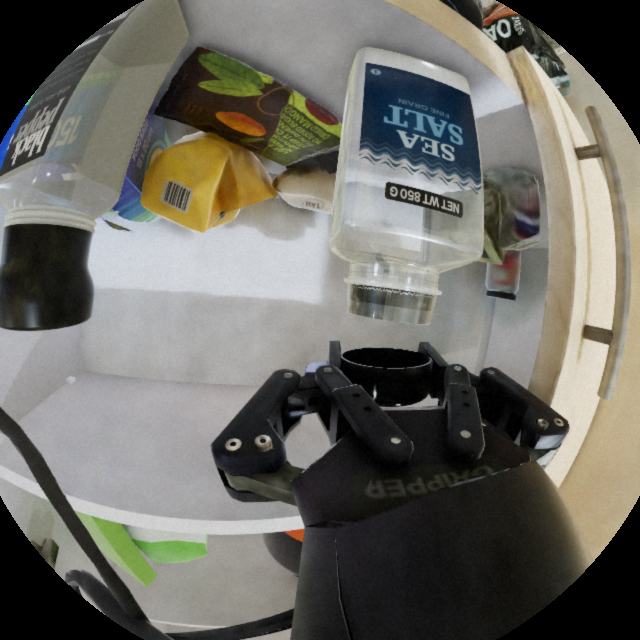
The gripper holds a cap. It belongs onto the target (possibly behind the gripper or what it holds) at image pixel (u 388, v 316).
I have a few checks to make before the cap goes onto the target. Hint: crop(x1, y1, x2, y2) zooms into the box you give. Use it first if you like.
crop(290, 260, 470, 440)
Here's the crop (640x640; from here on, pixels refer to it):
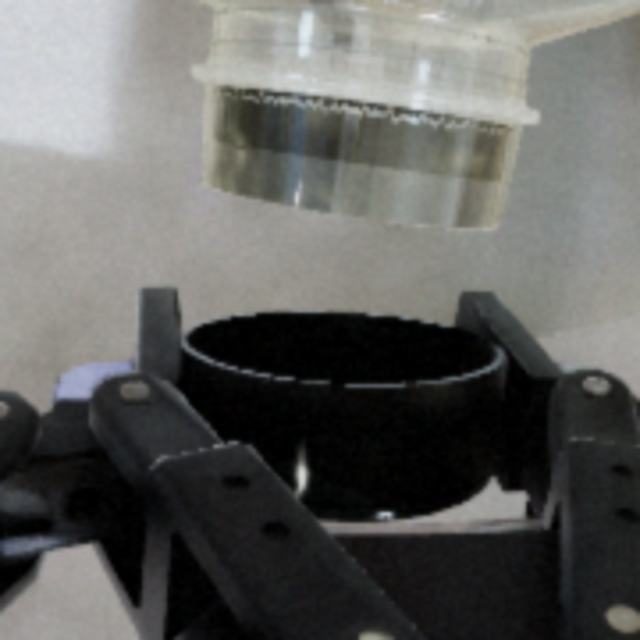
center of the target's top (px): (350, 202)
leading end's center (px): (342, 342)
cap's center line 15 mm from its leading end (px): (335, 429)
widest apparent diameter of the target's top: 303 px
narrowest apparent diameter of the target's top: 26 px
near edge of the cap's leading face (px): (335, 386)
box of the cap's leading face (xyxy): [177, 310, 507, 386]
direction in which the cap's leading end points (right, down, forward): [0.02, -1.00, -0.08]
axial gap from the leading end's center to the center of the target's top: 22.8 mm
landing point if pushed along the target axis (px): (364, 204)
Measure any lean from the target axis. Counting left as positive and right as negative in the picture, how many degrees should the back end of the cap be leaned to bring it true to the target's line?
6°
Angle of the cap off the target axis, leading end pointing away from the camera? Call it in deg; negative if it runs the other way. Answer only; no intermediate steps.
1
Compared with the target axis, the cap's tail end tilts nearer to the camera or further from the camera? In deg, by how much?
1° nearer
